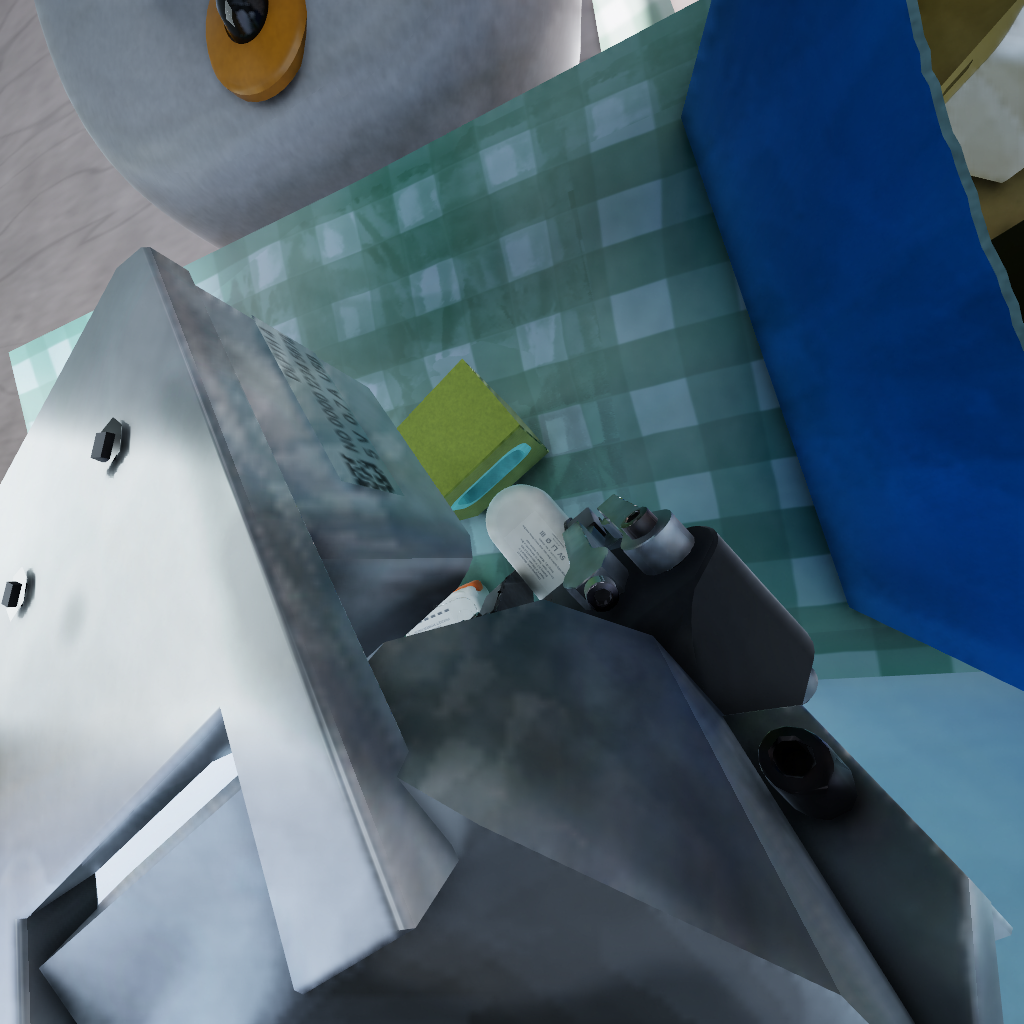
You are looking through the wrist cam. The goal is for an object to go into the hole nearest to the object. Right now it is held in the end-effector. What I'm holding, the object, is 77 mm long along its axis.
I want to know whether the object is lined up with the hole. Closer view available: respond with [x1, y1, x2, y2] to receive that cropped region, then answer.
[400, 400, 610, 610]
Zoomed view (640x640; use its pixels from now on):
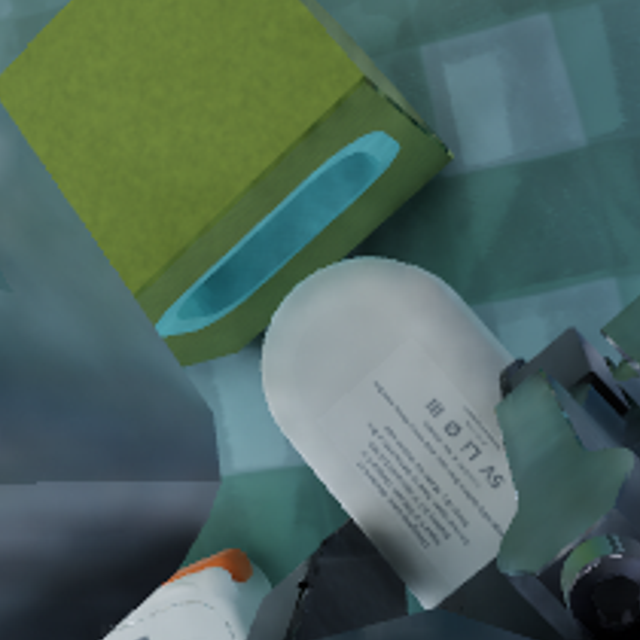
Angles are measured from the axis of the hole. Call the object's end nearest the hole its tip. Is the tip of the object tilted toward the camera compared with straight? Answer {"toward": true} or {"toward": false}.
{"toward": false}
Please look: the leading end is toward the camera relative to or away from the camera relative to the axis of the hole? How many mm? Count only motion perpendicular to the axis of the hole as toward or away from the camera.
Unclear from this view: probably between 5.0 mm toward and 7.0 mm away. I'd look again from closer, or from another side.
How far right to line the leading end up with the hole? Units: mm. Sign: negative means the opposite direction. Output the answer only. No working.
1.7
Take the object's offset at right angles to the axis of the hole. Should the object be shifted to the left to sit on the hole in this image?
No
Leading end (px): (308, 286)
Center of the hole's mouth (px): (281, 239)
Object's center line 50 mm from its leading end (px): (496, 510)
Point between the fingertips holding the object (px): (455, 444)
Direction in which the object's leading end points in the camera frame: [-0.63, -0.76, 0.17]
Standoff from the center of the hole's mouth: 9.3 mm
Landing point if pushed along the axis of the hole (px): (274, 246)
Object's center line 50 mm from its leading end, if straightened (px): (494, 508)
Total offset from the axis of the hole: 2.4 mm
